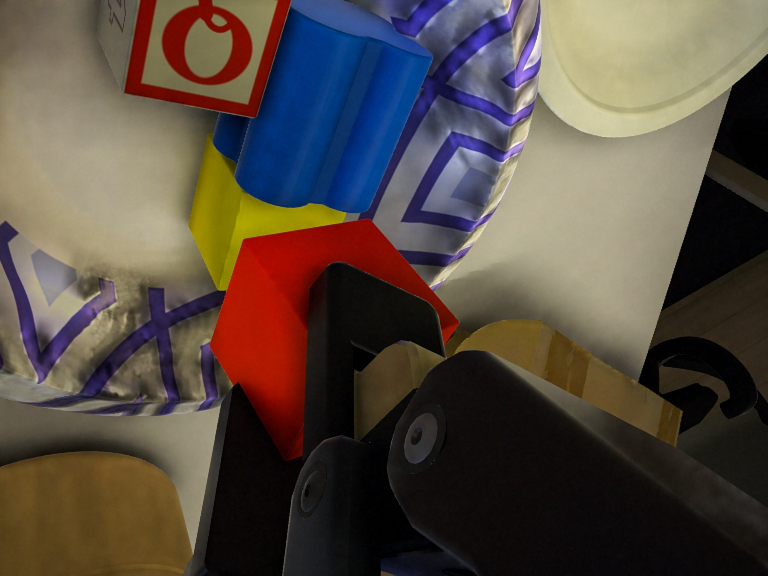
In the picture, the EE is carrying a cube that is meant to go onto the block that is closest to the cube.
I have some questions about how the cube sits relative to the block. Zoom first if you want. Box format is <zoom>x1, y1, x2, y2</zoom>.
<zoom>60, 0, 460, 400</zoom>
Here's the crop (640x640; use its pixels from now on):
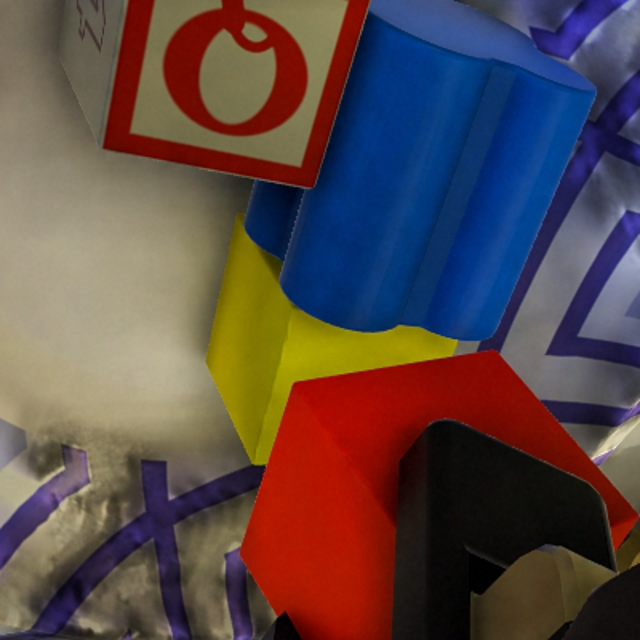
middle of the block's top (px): (360, 392)
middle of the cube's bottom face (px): (367, 450)
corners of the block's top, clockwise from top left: (292, 305), (468, 318), (415, 462), (251, 468)
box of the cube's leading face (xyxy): [236, 347, 496, 554]
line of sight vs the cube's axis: 59.0 degrees
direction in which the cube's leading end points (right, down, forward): [-0.58, -0.70, 0.42]
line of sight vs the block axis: 42.5 degrees
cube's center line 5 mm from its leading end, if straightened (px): (382, 476)
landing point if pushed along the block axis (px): (293, 326)

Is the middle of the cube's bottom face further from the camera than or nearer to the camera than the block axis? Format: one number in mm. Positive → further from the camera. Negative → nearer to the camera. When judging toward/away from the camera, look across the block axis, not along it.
-17.4

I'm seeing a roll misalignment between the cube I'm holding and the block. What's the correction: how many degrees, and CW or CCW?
2.5° CW

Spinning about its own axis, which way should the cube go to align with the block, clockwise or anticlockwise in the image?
It should go clockwise.

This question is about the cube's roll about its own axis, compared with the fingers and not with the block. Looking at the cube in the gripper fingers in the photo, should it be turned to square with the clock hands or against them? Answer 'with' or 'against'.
with

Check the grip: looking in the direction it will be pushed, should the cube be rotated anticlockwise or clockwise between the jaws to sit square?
It should be rotated clockwise between the jaws.

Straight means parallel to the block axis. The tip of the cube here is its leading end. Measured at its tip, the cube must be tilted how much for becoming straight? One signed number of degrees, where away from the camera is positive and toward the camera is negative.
+13.4°

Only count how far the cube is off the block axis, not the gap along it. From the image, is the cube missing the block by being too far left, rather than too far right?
Yes

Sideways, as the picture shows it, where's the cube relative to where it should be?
Too far left
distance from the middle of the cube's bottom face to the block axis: 17.7 mm
